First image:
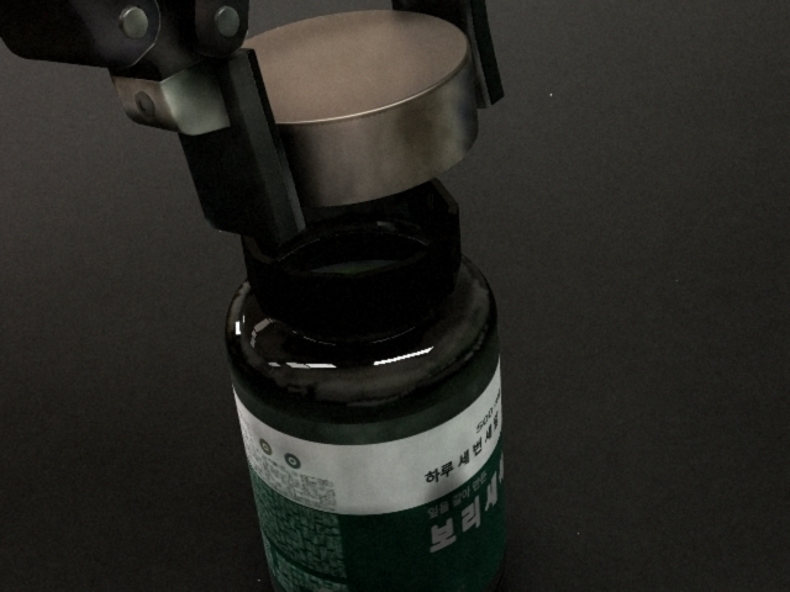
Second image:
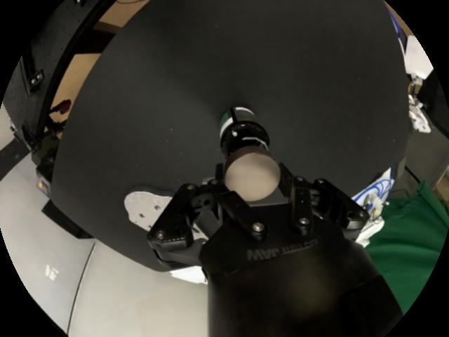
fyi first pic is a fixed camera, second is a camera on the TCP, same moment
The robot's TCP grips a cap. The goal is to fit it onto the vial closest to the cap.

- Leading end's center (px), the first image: x=348, y=141
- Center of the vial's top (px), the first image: x=348, y=216
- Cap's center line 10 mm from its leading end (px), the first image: x=340, y=97
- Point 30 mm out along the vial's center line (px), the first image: x=334, y=92
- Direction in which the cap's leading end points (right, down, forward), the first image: [0.14, 0.83, 0.54]
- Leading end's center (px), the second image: x=250, y=170
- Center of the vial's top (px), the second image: x=249, y=156
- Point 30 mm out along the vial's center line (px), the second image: x=253, y=172
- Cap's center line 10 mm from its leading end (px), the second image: x=252, y=175
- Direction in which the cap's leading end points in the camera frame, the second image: [-0.03, -0.50, 0.86]
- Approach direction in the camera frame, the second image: [-0.03, -0.57, 0.82]
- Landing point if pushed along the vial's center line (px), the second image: x=247, y=159
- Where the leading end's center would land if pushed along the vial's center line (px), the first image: x=357, y=224
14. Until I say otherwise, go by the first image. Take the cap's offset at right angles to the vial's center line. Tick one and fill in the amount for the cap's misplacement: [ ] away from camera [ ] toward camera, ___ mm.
Toward camera, 3.9 mm
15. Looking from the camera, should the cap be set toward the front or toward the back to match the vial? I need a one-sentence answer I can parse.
It should be set toward the back.
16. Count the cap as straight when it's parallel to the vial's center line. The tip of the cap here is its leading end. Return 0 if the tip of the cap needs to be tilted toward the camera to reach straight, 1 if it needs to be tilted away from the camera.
1
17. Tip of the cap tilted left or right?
Right
